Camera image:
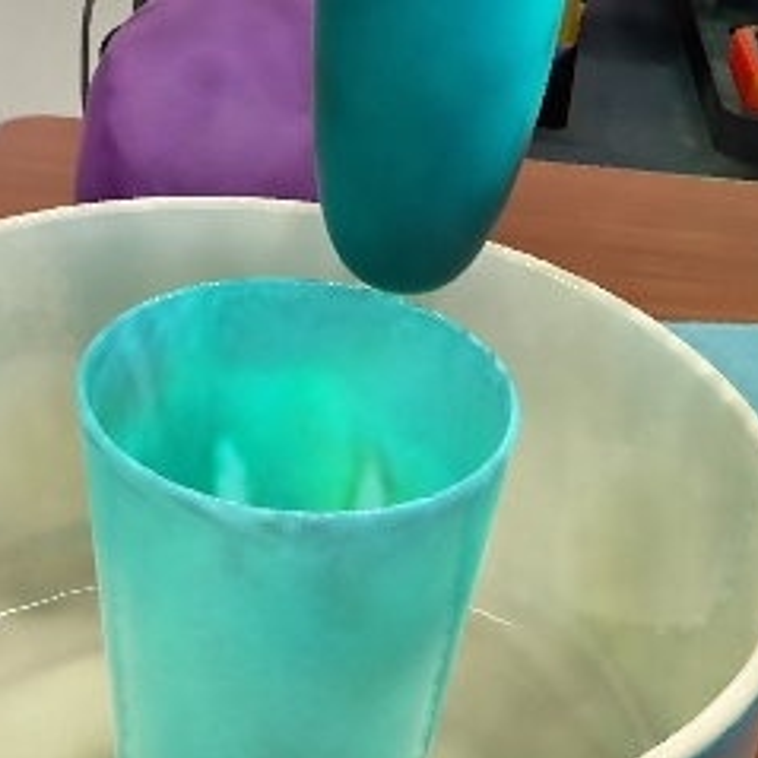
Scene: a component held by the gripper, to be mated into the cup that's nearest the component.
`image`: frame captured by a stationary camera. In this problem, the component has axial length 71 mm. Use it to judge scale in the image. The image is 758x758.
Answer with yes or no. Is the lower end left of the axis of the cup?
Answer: No
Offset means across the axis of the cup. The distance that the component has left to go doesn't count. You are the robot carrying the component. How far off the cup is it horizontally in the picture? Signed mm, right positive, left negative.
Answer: +9.4 mm
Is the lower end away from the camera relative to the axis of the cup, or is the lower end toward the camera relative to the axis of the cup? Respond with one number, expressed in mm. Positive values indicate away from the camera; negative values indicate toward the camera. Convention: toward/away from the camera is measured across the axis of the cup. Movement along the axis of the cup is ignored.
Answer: +2.5
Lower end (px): (398, 280)
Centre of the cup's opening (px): (299, 386)
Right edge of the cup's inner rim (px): (511, 409)
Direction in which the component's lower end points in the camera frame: [-0.10, 0.77, 0.63]
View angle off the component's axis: 61°
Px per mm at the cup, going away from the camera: 4.9
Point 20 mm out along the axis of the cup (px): (314, 223)
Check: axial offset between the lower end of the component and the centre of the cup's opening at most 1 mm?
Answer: No
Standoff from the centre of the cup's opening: 13.0 mm
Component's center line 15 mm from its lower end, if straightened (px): (414, 150)
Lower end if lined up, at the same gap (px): (309, 282)
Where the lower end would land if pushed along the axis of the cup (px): (386, 383)
